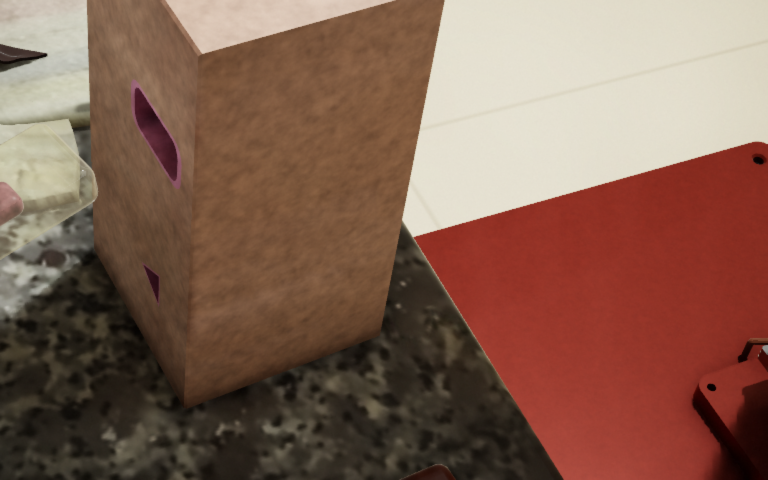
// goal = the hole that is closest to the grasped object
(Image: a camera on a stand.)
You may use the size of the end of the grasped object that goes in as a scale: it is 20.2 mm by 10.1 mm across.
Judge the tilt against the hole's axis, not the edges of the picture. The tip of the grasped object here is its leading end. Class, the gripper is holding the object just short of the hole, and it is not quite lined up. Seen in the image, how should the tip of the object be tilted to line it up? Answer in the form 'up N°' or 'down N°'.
down 14°
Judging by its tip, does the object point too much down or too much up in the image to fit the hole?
up
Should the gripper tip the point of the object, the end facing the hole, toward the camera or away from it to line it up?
Toward the camera
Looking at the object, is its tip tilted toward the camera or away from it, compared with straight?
away
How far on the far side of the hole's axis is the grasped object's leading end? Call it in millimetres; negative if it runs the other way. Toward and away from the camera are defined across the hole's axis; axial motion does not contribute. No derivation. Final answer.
-2.7
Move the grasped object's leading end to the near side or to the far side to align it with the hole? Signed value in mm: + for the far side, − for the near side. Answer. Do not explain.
2.7
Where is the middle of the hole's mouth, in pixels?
(155, 134)
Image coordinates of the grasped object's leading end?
(74, 157)
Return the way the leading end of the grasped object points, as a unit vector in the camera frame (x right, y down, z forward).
[0.76, -0.52, 0.39]
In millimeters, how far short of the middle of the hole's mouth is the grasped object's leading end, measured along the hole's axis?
18.6 mm
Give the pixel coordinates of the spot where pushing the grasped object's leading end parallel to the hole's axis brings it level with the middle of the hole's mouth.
(158, 131)
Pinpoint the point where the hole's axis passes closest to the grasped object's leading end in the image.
(71, 159)
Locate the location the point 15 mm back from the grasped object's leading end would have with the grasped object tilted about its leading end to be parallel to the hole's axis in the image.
(3, 178)
